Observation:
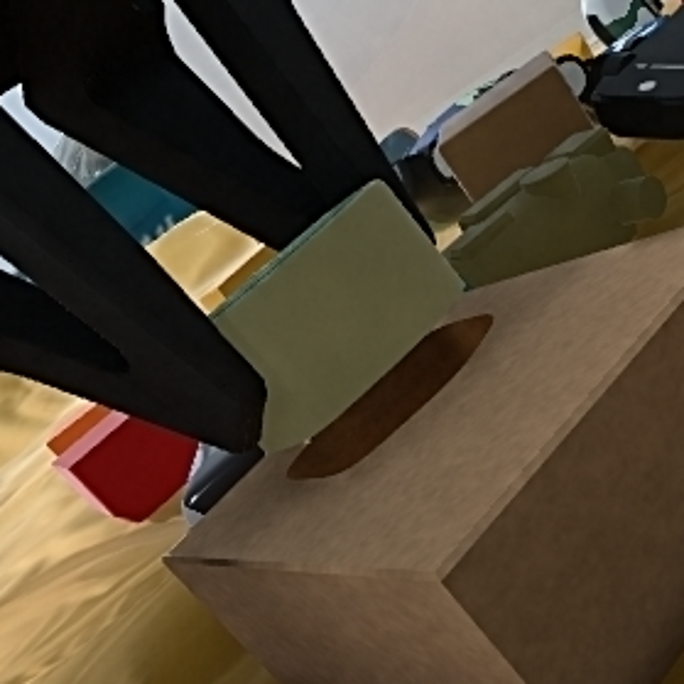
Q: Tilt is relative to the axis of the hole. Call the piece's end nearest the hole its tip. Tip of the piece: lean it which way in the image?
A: Left

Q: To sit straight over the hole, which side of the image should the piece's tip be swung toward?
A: Left

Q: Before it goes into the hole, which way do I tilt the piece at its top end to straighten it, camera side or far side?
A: Camera side

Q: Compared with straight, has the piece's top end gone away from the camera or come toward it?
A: Away
